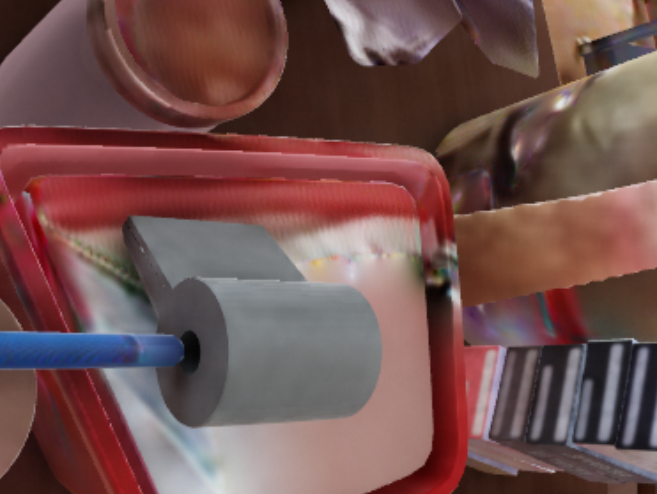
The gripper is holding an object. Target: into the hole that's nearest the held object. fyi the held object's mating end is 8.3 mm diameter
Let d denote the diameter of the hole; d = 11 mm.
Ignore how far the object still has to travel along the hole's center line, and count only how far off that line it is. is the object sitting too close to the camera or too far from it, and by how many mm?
too far from the camera, 4.0 mm

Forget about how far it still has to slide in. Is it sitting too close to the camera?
No

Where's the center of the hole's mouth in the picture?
(189, 352)

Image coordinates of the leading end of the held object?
(179, 350)

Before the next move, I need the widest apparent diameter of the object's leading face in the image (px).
28 px

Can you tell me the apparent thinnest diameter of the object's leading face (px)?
13 px

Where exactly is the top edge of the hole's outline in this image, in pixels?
(189, 329)

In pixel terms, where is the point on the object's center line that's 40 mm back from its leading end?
(24, 350)

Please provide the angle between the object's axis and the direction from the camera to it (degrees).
62°

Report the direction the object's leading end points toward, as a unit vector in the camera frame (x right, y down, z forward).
[0.91, 0.04, 0.41]

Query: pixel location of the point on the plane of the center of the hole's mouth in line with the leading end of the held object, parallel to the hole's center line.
(181, 350)
